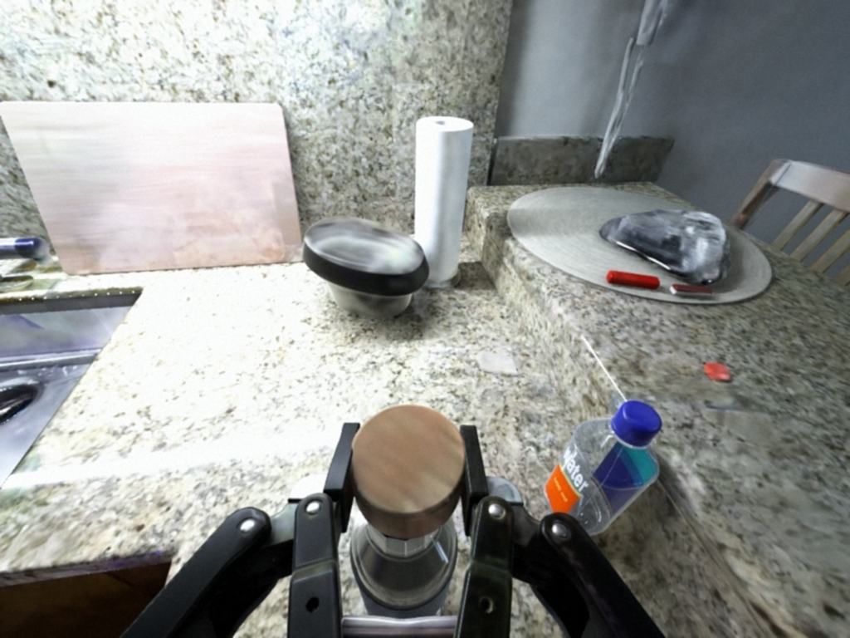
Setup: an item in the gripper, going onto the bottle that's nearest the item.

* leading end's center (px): [408, 478]
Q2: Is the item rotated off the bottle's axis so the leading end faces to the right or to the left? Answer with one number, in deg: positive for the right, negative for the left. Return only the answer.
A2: 0
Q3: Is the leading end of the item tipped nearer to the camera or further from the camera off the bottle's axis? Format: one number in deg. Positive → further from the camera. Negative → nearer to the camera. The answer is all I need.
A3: 1
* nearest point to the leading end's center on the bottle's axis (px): [402, 466]
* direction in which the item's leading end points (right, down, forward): [-0.03, 0.75, 0.66]
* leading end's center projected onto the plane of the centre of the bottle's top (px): [407, 510]
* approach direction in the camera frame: [-0.03, 0.76, 0.65]
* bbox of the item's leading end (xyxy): [353, 430, 461, 539]
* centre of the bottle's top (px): [403, 498]
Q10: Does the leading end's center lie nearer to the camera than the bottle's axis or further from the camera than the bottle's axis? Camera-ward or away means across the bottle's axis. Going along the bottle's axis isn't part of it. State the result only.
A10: nearer
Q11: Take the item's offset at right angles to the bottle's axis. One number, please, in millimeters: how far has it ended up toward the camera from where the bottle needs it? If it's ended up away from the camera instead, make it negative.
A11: +5.6 mm
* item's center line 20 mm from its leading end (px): [408, 456]
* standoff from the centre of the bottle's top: 33.9 mm
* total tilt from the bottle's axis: 1°
